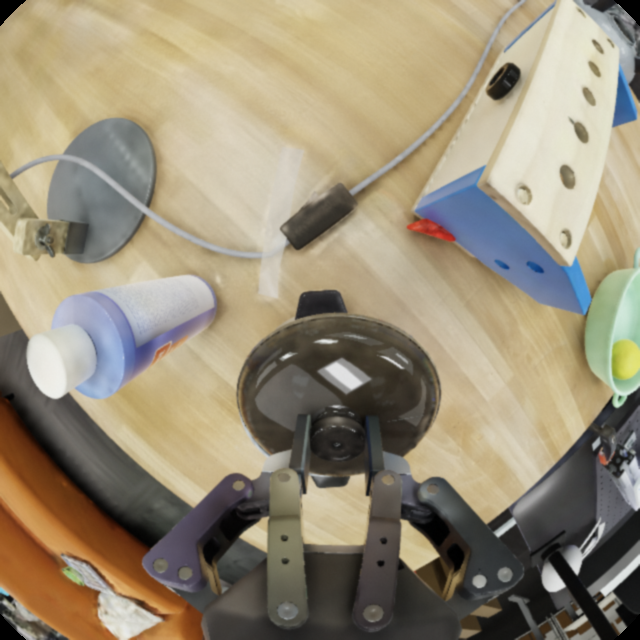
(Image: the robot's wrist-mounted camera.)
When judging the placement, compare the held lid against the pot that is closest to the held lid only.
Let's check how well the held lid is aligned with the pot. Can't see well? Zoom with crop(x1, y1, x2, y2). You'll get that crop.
crop(110, 180, 480, 550)
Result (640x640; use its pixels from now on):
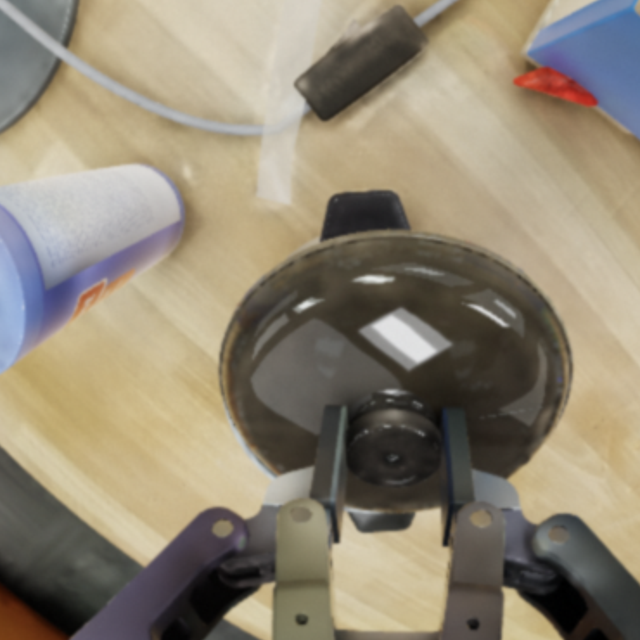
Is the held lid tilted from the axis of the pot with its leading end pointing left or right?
right
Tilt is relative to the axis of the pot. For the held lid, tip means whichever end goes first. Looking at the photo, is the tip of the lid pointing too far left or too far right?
It's pointing too far right.
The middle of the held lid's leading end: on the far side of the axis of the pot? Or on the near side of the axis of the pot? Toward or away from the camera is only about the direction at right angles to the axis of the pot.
near side
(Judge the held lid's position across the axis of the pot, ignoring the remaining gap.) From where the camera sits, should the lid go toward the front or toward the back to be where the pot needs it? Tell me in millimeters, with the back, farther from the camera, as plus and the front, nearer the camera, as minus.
+11.9 mm
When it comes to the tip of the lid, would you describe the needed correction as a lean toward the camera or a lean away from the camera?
Away
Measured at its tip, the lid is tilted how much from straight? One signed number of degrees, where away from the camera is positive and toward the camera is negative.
-12°
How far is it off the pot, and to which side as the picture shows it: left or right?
7.4 mm to the right
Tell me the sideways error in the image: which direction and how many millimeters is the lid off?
Right, 7.4 mm
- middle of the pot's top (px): x=376, y=396
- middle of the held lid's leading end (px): x=395, y=392
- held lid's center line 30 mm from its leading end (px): x=394, y=455
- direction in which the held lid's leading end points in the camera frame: [0.06, -0.41, 0.91]
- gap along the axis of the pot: 20.5 mm
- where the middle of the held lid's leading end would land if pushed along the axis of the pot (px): x=391, y=368
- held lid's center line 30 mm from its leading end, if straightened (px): x=403, y=439
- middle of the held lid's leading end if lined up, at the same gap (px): x=378, y=423
